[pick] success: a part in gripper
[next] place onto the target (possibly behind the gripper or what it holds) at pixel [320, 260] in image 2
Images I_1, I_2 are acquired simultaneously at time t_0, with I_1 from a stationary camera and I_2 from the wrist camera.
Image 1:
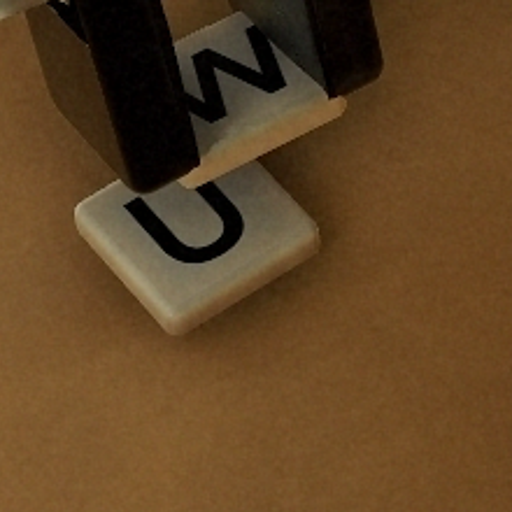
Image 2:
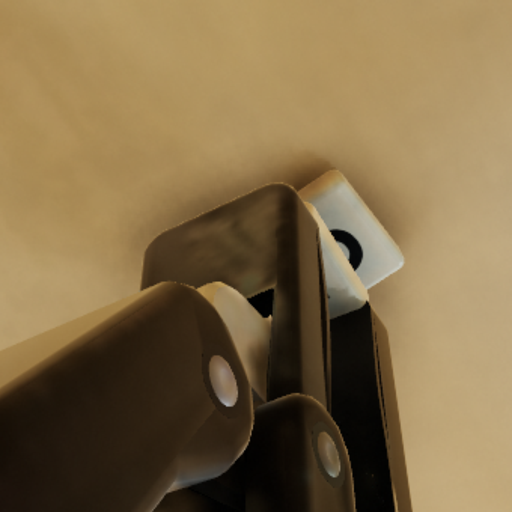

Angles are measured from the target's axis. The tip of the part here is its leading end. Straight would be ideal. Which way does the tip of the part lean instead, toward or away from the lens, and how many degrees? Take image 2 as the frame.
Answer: Toward the lens, 4°
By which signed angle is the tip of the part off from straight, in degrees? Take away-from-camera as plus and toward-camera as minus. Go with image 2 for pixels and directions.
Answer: -4°
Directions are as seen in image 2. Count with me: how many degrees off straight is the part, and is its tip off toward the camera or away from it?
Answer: 4 degrees, toward the camera.
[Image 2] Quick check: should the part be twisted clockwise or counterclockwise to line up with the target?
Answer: counterclockwise
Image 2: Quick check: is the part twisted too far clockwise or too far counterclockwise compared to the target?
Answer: clockwise
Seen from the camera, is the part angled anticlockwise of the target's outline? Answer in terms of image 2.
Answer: No
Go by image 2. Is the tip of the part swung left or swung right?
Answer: It's swung right.
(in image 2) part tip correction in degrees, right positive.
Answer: -14
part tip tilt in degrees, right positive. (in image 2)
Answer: 14
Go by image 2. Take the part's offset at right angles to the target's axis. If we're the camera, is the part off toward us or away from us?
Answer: toward us
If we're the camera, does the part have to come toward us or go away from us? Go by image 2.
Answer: away from us
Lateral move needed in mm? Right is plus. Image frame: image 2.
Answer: 6.0 mm
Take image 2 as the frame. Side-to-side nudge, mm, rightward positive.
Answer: 6.0 mm
